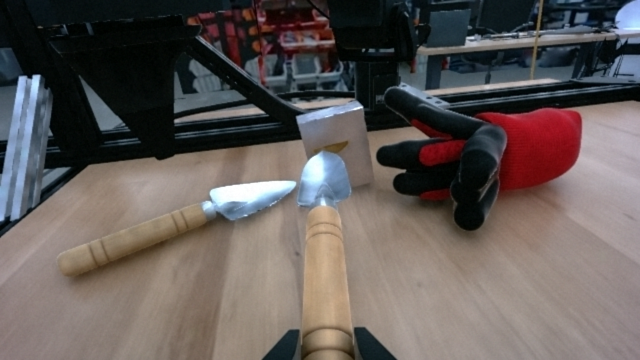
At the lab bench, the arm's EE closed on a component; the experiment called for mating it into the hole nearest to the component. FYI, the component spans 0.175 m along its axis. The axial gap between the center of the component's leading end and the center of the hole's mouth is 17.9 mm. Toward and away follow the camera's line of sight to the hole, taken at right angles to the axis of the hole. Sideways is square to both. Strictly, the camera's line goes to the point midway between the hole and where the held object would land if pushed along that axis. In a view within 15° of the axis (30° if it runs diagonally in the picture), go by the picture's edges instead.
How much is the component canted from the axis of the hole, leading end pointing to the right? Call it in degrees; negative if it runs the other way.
8.1
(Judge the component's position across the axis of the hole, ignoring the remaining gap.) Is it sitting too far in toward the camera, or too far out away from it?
Too far in toward the camera
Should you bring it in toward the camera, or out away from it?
Out away from it
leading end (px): (322, 150)
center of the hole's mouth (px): (331, 149)
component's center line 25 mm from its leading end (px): (323, 167)
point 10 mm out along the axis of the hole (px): (333, 154)
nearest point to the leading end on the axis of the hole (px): (335, 158)
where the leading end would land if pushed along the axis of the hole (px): (319, 142)
